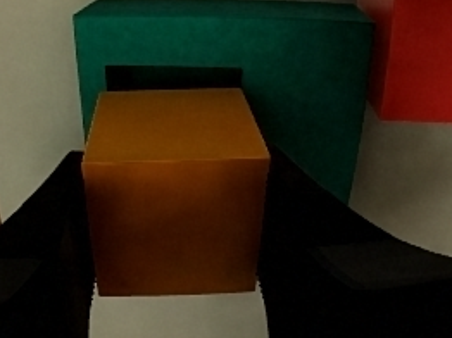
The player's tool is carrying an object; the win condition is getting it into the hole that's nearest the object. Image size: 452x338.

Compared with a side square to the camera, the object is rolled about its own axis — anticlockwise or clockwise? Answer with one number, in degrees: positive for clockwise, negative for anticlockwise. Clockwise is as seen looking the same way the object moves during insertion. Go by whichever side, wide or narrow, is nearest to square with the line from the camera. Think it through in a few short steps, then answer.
Across its leading end, its midline runs from (104, 152) to (238, 149)
Square to the camera, that would run from (105, 155) to (238, 146)
So it's rolled about 2° clockwise
Answer: 2
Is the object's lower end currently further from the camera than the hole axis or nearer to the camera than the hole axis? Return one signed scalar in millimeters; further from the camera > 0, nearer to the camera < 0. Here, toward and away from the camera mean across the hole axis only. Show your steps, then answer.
Leading end at (172, 151), hole at (174, 129)
Gap along the axis ≈ 7.2 mm
Pushed straight in, it lands at (175, 140)
Its miss has a component of 10.2 px further from the camera
Scale that way ≈ 2.87 px/mm
Offset = 10.2 / 2.87 = 3.6 mm
Answer: 3.6
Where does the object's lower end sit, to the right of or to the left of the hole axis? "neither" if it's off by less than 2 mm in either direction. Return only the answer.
neither
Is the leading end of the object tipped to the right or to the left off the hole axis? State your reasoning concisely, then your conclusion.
Leading end at (172, 151)
30 mm back along its center line: (175, 210)
If it were straight, that would be at (155, 208)
The difference has a component of 19.9 px to the right
At about 4.09 px/mm, that's 19.9 / 4.09 = 4.9 mm
Its tail end leans asin(4.9 / 30) = 9° that way, so its leading end points to the left
Answer: Left
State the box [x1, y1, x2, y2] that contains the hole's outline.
[104, 65, 243, 188]
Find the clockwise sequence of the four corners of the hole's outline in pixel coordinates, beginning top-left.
(104, 65), (243, 68), (237, 188), (114, 181)
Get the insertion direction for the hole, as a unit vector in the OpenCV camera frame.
[0.17, -0.43, 0.89]
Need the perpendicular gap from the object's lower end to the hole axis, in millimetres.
3.8 mm
